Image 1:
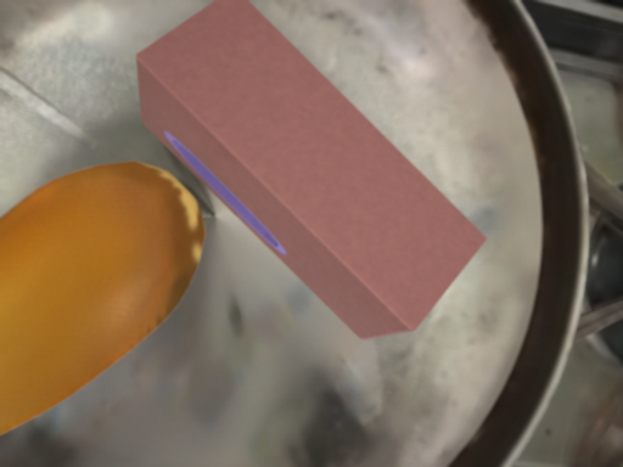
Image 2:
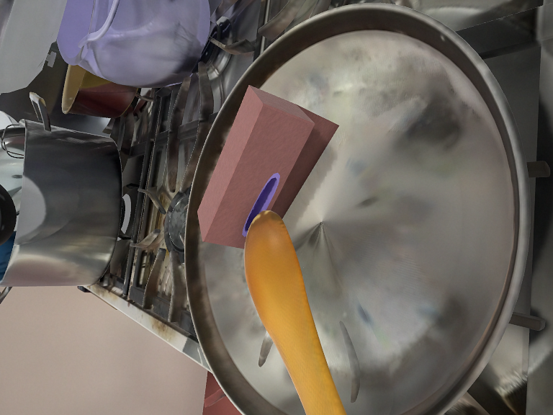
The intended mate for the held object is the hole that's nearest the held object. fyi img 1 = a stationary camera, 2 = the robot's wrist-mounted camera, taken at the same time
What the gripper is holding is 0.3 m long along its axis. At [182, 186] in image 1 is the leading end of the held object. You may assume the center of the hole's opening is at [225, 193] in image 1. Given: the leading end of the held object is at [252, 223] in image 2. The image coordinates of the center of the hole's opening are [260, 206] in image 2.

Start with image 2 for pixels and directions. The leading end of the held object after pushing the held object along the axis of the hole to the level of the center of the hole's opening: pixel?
[249, 215]

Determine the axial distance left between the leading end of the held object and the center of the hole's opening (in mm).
8.4

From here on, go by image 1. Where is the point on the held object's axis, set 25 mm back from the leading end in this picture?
[108, 248]

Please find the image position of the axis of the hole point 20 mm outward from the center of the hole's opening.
[172, 241]

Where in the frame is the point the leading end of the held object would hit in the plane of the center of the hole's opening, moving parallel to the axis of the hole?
[205, 167]

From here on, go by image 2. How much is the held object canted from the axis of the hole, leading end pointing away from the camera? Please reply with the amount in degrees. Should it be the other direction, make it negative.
-1

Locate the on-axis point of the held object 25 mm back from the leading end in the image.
[263, 251]

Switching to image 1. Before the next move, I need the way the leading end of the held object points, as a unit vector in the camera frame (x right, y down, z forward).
[0.66, -0.66, 0.37]

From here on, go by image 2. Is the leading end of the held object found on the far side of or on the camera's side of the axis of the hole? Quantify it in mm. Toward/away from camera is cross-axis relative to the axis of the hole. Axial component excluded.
3.8 mm to the far side

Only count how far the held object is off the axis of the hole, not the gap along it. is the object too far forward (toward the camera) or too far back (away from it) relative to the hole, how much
too far back, 3.8 mm

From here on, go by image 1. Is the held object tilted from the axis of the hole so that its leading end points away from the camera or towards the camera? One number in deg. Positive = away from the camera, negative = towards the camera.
-1
